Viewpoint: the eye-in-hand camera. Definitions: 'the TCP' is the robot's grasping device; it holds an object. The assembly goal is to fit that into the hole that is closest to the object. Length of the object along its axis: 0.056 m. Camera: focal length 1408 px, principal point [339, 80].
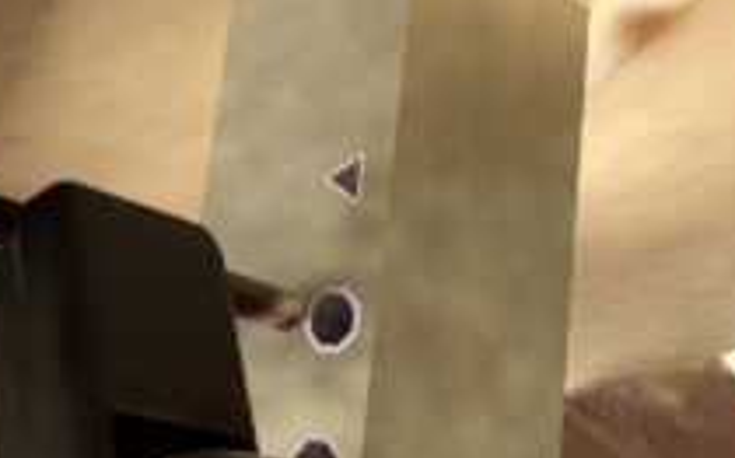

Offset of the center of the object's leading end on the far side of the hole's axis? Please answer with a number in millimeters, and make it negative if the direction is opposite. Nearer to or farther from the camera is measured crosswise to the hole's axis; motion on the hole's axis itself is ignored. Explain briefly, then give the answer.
Leading end at [287, 311], hole at [332, 319]
Gap along the axis ≈ 1.5 mm
Pushed straight in, it lands at [295, 314]
Its miss has a component of 36.3 px further from the camera
Scale that way ≈ 7.44 px/mm
Offset = 36.3 / 7.44 = 4.9 mm
Final answer: 4.9
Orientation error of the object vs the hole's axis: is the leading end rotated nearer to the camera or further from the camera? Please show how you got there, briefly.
Leading end at [287, 311]
30 mm back along its center line: [72, 244]
If it were straight, that would be at [79, 251]
The difference has a component of 8.8 px further from the camera
At about 7.45 px/mm, that's 8.8 / 7.45 = 1.2 mm
Its back end leans asin(1.2 / 30) = 2° that way, so its leading end points nearer to the camera
Final answer: Nearer
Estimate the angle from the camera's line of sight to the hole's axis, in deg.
38
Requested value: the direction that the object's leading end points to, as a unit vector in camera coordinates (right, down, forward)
[0.61, 0.32, 0.72]
